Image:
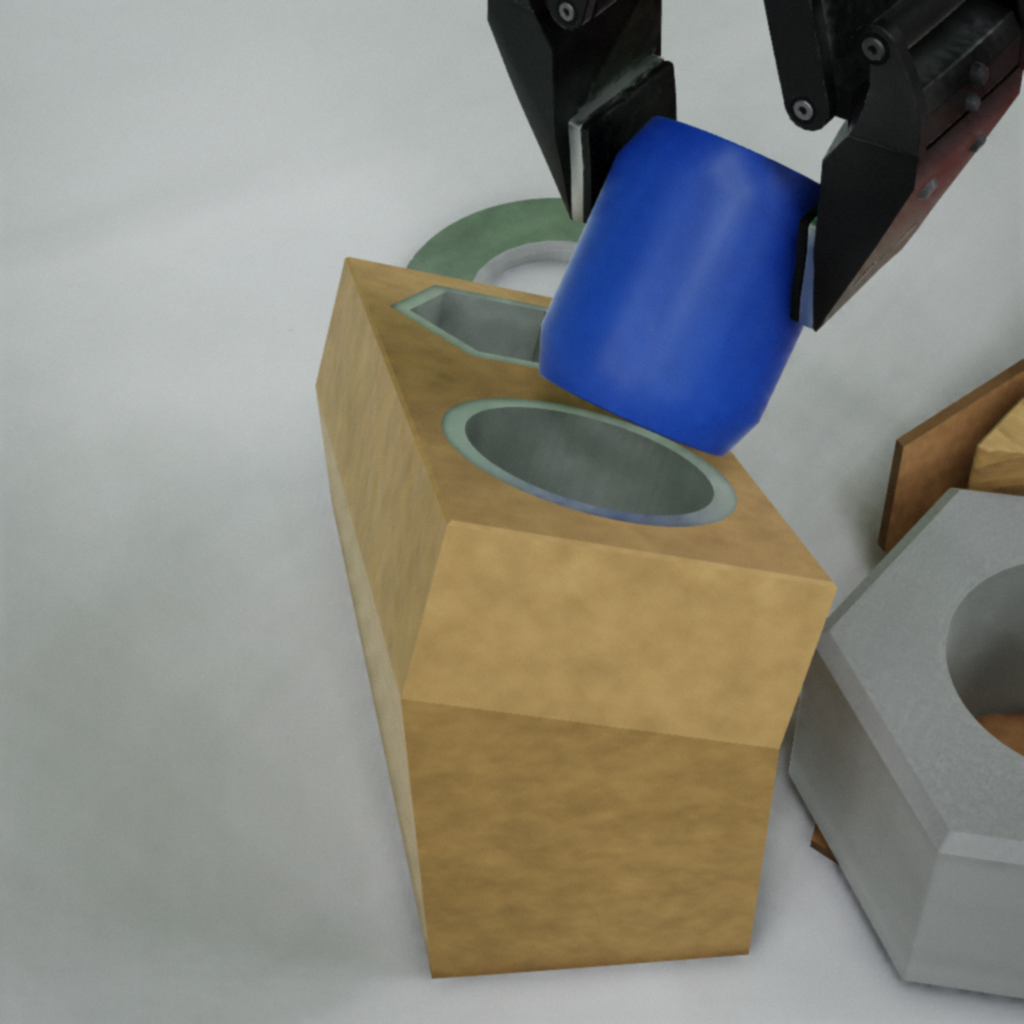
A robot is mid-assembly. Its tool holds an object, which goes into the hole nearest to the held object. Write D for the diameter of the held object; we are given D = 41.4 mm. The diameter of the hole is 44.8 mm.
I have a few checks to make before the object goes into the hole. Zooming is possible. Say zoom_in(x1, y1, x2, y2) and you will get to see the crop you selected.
zoom_in(320, 70, 860, 610)
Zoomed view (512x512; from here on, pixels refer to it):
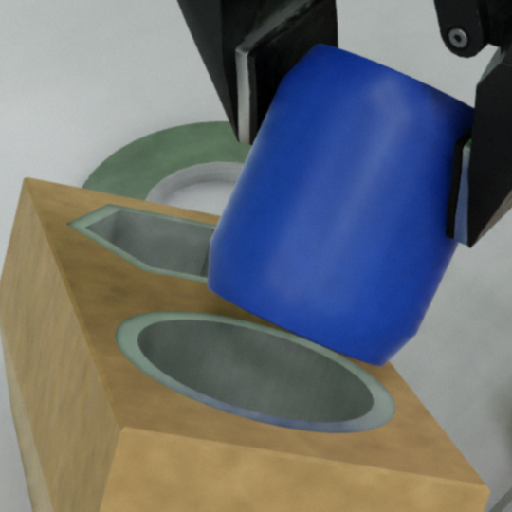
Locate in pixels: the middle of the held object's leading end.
[294, 326]
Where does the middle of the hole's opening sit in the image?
[256, 368]
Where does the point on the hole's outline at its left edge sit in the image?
[139, 333]
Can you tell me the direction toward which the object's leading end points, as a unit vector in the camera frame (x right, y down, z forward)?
[-0.41, 0.90, 0.14]
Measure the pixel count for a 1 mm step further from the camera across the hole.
1.8
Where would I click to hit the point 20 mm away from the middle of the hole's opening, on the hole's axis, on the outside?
[286, 266]
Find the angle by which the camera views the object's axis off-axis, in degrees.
86 deg
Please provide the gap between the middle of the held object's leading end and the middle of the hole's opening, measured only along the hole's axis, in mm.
8.2 mm
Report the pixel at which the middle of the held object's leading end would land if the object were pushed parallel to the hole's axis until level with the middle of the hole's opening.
[282, 366]
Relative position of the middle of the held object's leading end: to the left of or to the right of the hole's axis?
Right
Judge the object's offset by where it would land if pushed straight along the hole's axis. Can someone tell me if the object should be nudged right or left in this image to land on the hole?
It should be nudged left.
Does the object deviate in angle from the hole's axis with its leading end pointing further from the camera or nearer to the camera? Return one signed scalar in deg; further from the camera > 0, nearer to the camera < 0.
-13
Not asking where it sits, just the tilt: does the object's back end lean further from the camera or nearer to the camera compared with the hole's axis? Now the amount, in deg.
Further, 13 deg
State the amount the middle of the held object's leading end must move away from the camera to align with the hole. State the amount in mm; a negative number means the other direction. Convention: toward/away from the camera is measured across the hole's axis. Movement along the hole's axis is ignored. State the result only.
-5.1
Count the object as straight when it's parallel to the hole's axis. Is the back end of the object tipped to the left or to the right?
right
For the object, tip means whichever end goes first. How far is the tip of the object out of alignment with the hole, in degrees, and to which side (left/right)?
8 degrees, left
